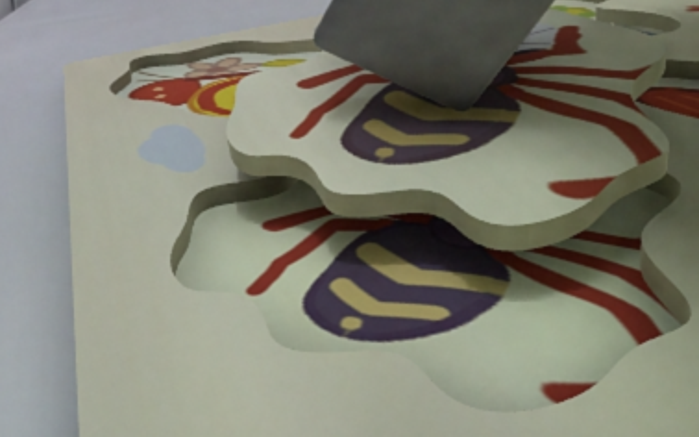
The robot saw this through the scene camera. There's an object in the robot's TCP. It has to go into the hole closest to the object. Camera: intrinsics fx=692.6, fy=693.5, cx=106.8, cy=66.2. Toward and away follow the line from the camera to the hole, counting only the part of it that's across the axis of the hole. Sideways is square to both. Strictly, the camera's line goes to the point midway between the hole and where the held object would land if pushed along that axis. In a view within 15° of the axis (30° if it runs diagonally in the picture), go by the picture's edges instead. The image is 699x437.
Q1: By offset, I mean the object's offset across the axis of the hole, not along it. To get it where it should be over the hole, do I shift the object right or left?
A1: left

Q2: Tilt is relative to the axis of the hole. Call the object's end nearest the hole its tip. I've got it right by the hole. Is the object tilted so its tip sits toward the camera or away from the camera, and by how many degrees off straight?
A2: Tip away from the camera, 8°

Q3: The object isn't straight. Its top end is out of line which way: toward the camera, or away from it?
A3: toward

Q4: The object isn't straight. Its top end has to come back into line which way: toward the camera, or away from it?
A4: away

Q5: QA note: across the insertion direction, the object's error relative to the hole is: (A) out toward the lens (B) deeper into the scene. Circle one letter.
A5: B
